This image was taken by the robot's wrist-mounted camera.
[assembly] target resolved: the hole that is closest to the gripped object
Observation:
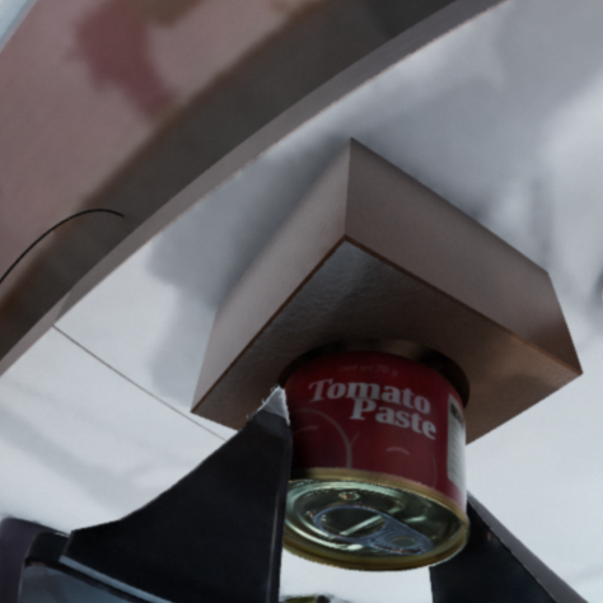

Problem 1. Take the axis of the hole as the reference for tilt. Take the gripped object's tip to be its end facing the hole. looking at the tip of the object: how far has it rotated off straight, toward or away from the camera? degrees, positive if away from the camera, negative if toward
+5.9°

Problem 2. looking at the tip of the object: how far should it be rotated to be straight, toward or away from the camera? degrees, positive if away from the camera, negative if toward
-5.9°

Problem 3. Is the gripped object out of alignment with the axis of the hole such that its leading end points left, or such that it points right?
Right

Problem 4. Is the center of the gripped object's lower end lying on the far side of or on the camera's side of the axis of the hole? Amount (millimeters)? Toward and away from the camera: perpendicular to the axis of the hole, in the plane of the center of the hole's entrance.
0 mm

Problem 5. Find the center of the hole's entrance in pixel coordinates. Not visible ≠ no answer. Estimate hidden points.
(372, 400)

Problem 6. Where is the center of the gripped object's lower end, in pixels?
(372, 411)

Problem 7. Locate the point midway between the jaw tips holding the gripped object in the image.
(365, 446)

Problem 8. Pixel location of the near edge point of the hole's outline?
(372, 337)

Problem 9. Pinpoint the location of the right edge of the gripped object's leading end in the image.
(463, 417)

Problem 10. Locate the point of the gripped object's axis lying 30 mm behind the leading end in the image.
(359, 504)

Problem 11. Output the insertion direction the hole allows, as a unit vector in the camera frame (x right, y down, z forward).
[-0.01, -0.68, 0.73]

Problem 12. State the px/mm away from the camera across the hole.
1.9

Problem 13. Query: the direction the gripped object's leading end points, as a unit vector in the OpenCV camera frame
[0.09, -0.60, 0.79]

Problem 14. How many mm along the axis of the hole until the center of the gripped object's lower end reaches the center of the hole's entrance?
4 mm

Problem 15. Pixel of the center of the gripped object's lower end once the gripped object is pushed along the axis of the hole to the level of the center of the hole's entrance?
(372, 400)

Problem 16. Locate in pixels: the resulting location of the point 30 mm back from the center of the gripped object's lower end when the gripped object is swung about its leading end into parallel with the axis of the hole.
(372, 509)

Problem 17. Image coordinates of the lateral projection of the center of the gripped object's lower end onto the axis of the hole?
(372, 412)
